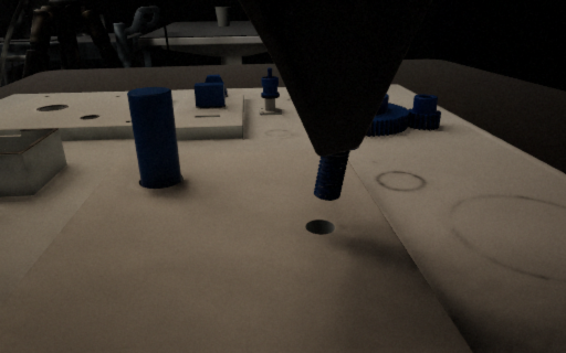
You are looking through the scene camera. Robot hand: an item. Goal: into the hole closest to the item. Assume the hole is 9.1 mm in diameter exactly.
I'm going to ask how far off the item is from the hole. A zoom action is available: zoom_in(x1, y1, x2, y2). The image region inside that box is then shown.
zoom_in(250, 140, 390, 280)
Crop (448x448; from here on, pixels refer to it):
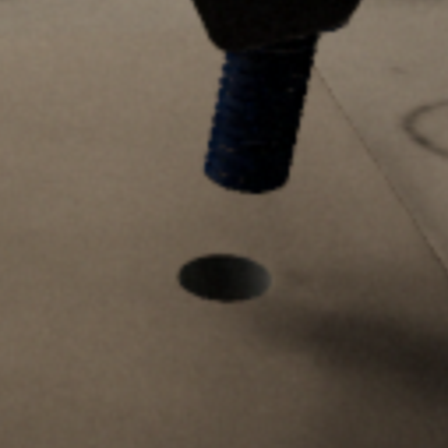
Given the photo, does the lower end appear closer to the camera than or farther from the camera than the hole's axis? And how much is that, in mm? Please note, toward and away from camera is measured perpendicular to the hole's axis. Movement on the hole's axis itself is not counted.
Closer, 2.2 mm
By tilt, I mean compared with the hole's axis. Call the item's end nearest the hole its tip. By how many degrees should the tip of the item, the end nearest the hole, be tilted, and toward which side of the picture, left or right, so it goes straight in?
8.3° to the right
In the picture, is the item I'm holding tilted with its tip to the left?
Yes
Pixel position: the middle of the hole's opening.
(225,276)
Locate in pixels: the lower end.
(245,174)
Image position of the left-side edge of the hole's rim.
(179,274)
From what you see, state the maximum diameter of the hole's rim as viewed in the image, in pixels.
92 px
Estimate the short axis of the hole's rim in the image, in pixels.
46 px
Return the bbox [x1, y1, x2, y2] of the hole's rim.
[179, 254, 271, 300]
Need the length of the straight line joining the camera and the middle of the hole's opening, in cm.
13.3 cm
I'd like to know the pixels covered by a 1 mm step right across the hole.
10.0
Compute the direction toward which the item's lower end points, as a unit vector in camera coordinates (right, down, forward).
[-0.13, 0.89, 0.44]
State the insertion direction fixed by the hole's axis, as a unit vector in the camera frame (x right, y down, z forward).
[0.01, 0.92, 0.39]
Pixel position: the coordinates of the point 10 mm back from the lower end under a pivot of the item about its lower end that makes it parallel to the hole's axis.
(249,76)
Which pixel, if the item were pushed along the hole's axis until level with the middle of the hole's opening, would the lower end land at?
(241,288)
